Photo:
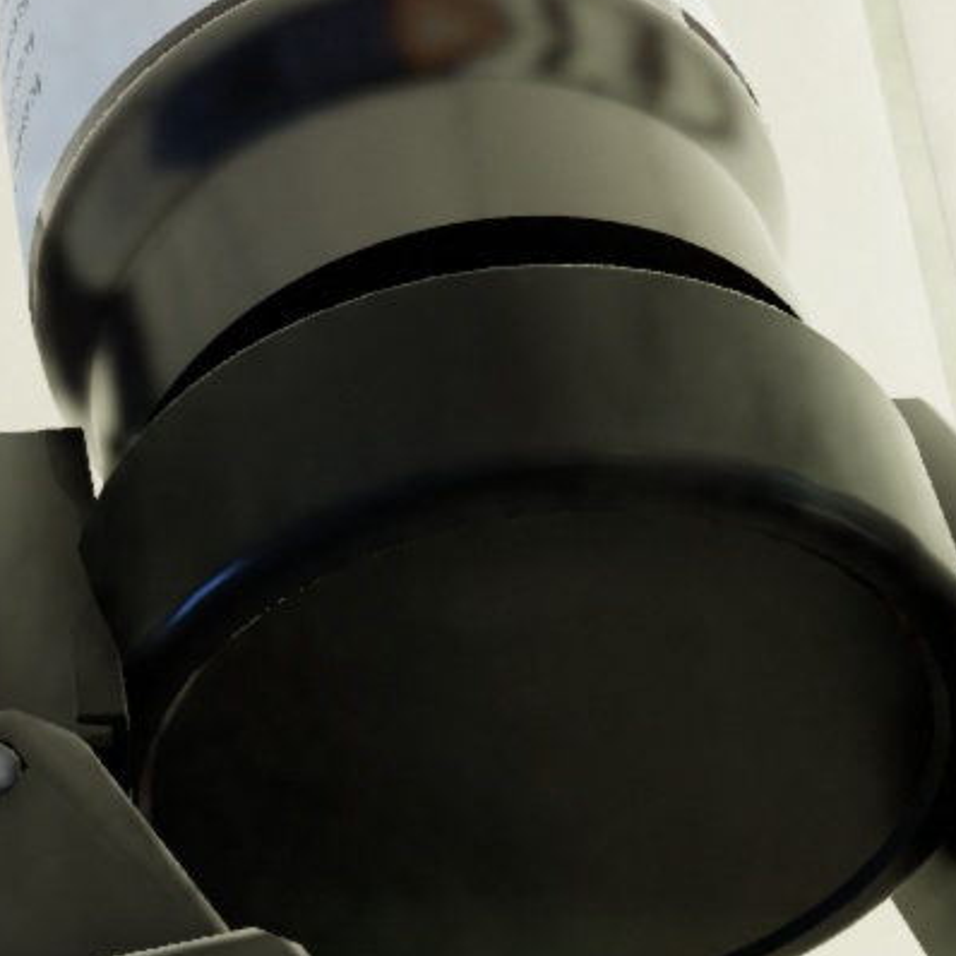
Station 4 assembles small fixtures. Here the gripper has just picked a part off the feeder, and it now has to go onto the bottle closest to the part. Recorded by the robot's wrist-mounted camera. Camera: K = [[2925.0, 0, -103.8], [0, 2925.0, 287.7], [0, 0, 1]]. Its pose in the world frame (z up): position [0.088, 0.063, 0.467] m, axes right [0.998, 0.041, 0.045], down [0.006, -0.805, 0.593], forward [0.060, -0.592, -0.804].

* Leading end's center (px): (492, 577)
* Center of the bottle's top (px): (481, 517)
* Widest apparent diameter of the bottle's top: 753 px
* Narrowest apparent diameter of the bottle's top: 547 px
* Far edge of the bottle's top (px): (557, 761)
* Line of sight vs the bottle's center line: 43°
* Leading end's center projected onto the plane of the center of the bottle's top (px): (476, 524)
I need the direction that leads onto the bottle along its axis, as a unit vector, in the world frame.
[0.00, 0.00, -1.00]
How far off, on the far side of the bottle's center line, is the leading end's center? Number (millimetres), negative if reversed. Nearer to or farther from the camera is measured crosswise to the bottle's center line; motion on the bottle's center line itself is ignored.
+0.4
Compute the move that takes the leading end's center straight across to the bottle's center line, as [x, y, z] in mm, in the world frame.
[0.2, 0.5, 0.0]
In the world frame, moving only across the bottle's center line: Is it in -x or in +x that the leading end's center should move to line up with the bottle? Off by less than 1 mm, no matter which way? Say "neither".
neither
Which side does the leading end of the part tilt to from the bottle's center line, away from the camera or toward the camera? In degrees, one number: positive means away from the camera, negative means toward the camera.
-4
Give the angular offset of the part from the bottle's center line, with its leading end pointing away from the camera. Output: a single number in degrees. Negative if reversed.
-4
